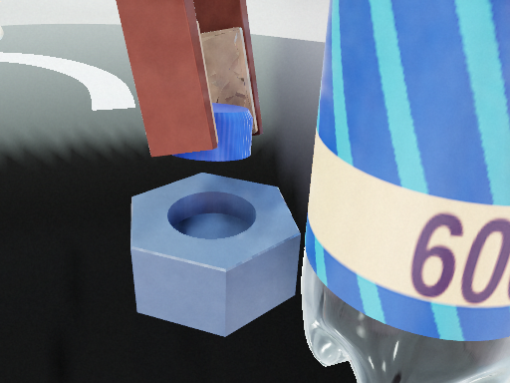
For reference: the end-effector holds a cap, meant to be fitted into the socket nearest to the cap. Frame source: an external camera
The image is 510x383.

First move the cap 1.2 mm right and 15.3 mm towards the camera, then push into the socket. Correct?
No. Tilt the cap's upper end 3° left and 14° towards the camera, pivoting on its leading end. Then make that move, and push it straight in.
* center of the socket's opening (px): (212, 213)
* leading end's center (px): (208, 151)
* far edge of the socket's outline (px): (211, 191)
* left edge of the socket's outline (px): (167, 214)
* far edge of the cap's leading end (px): (208, 143)
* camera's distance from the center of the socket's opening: 18.0 cm
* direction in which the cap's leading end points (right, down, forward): [-0.07, 0.96, 0.27]
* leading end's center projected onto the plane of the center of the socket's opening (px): (208, 191)
